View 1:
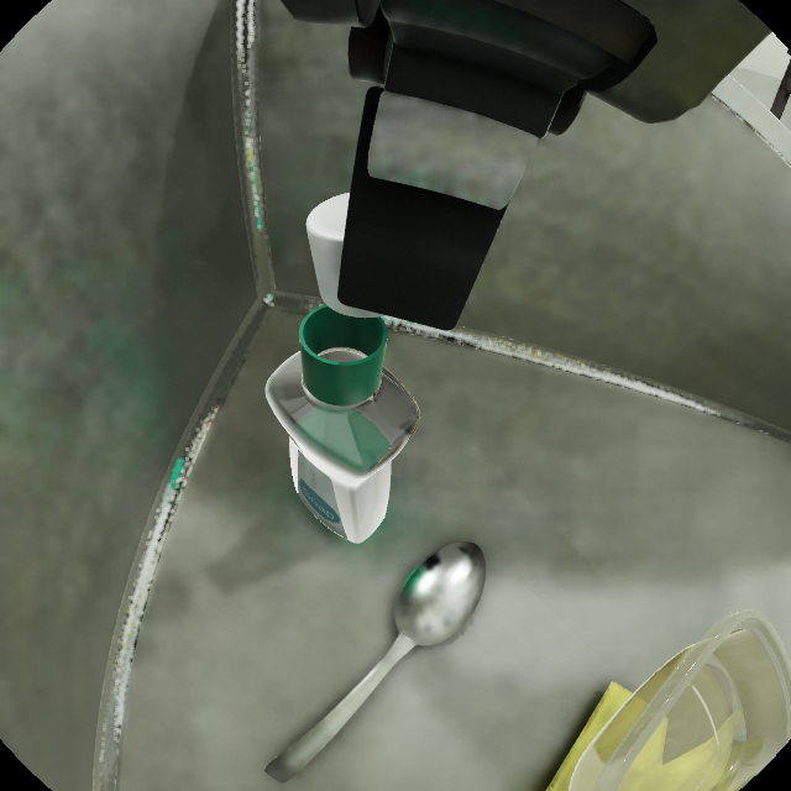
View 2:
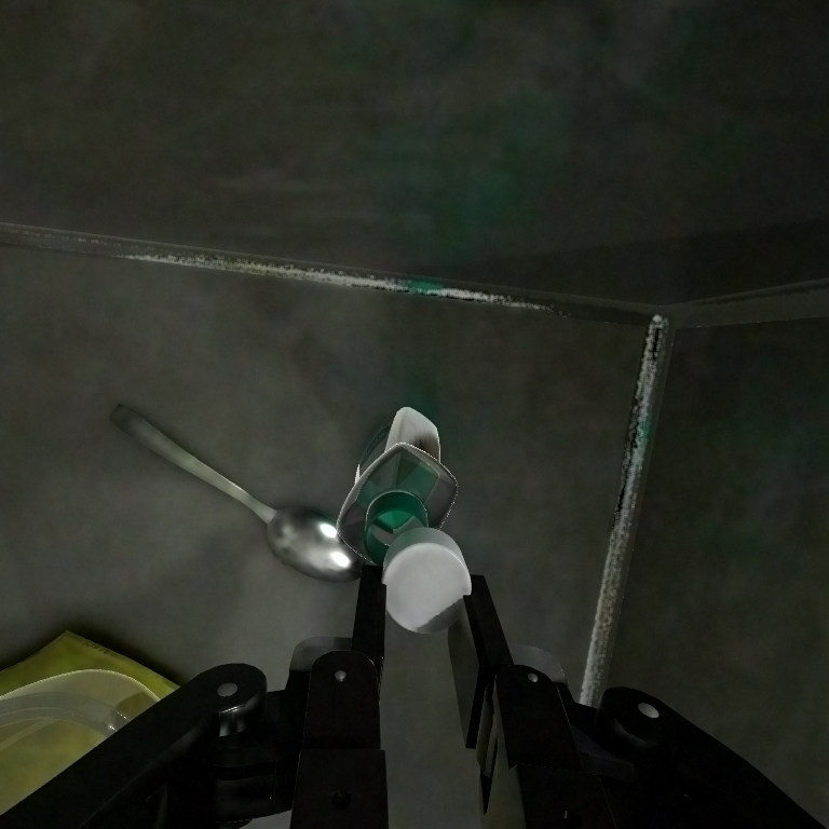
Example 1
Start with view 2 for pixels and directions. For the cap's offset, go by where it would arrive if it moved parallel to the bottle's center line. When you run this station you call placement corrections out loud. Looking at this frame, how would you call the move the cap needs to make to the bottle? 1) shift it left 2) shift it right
1
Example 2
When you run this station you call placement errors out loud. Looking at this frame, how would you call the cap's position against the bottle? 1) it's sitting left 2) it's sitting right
2
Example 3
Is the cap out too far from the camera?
Yes
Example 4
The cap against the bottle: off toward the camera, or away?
away
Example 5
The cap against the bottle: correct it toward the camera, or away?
toward the camera
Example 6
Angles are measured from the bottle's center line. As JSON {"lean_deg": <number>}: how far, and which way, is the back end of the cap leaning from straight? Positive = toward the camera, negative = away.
{"lean_deg": 10}
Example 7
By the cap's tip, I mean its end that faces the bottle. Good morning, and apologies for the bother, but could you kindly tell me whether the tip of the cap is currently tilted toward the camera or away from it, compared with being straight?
Away
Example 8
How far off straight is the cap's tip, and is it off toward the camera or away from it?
10°, away from the camera
